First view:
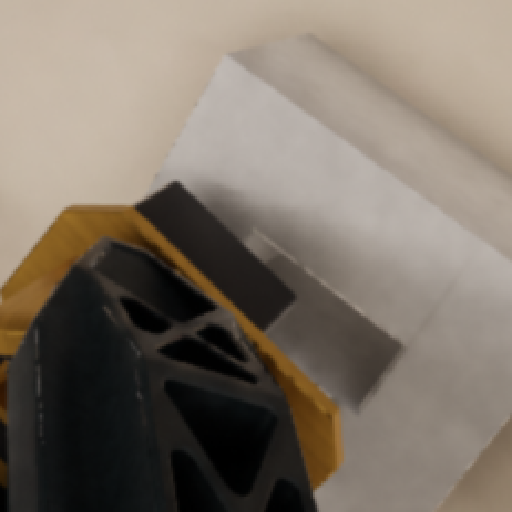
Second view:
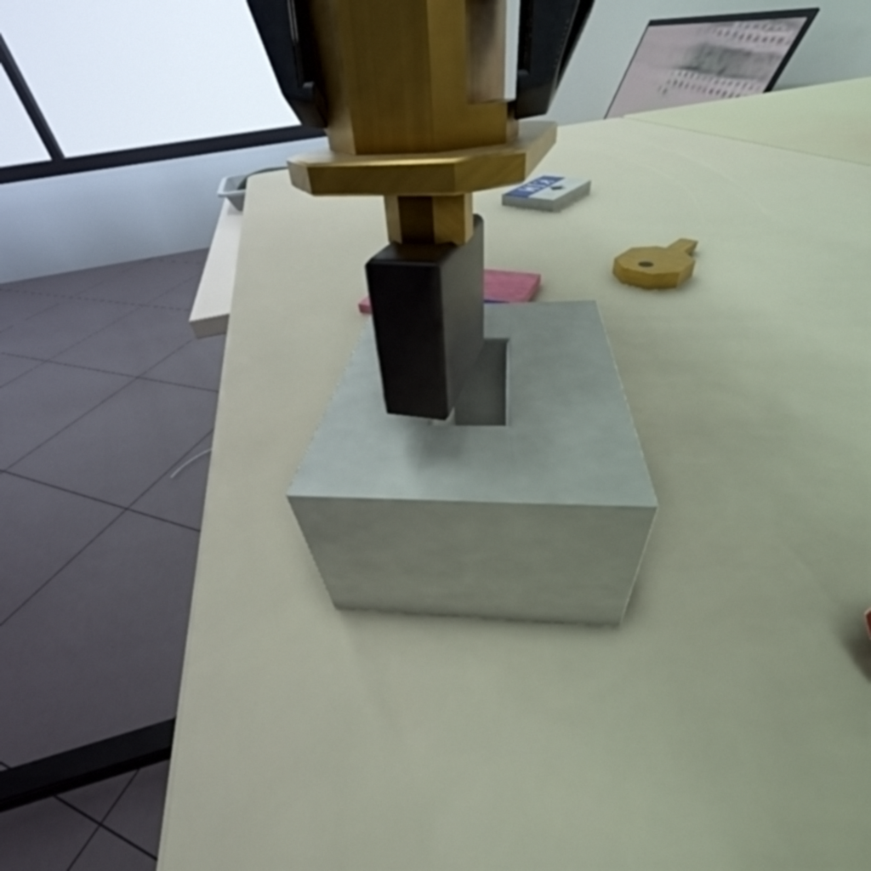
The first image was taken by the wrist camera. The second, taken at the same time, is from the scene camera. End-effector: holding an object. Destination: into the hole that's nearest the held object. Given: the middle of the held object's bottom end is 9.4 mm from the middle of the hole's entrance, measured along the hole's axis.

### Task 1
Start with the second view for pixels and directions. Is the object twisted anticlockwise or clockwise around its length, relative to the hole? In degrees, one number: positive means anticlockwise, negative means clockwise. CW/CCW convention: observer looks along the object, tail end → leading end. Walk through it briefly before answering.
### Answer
Across its leading end, its midline runs from (411, 375) to (468, 381)
Matched to the hole, that would run from (410, 378) to (469, 378)
So it's rolled about 10° clockwise
So: -10
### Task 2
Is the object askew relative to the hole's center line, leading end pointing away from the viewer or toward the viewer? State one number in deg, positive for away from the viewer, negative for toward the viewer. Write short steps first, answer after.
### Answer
If it were straight, the object would be seen about 56° from end-on
It's seen about 61° from end-on
Its tail end leans 61 - 56 = 5° away from the viewer, so its leading end points toward the viewer
So: -5
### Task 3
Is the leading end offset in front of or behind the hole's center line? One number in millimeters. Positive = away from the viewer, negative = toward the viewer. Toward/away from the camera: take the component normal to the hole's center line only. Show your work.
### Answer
The second view: leading end at (439, 378), hole at (473, 376)
The first view: leading end at (219, 257), hole at (303, 320)
Let g be the gap along the axis, d the offset away from the second view's camera, and s the offset to the right in the second view
s ≈ -6.3 mm
In the second view it looks 0.0 mm out along the axis: 0.83 g + 0.56 d + 0.02 s = 0.0
In the first view it looks -15.1 mm across the axis (down is positive): 0.91 d + 0.4 s = -15.1
Solving: g = 9.5 mm, d = -13.8 mm
So: -13.8
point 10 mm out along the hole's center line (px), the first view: (278, 339)
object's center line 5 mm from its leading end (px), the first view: (206, 267)
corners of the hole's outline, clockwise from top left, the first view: (250, 228), (405, 346), (358, 413), (208, 295)
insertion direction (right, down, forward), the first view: [0.46, -0.21, 0.86]
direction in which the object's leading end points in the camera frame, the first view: [0.41, -0.27, 0.87]
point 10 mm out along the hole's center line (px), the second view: (471, 332)
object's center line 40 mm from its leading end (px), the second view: (421, 80)
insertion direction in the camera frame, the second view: [0.09, 0.76, 0.65]
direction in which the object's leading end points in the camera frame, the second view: [0.06, 0.80, 0.59]
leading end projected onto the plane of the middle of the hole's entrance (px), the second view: (443, 421)
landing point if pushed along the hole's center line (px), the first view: (245, 242)
